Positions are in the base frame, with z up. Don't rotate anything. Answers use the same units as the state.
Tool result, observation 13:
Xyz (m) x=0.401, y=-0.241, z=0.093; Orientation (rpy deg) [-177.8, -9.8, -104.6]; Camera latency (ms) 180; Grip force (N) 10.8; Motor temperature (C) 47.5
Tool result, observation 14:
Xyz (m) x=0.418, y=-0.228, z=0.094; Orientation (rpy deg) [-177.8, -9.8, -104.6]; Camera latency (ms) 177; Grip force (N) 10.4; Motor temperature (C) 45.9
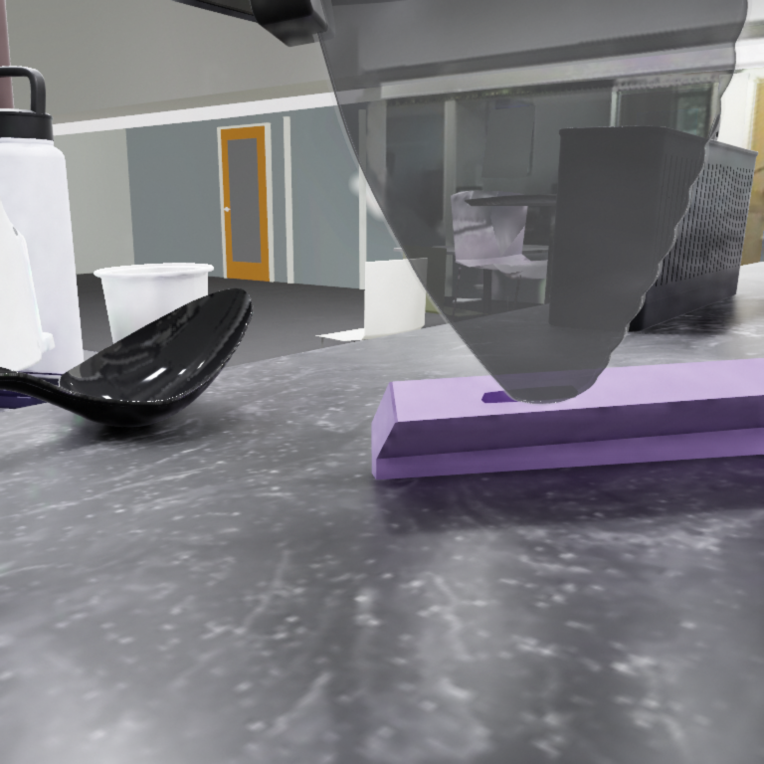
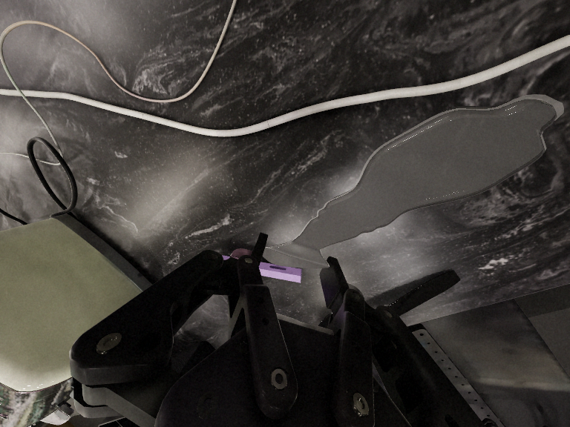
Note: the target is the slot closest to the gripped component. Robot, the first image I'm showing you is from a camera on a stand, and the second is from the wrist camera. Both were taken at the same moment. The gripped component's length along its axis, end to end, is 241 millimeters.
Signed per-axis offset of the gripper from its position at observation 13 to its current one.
x=0.017, y=0.013, z=0.001
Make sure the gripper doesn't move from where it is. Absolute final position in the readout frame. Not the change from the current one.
x=0.418, y=-0.228, z=0.094
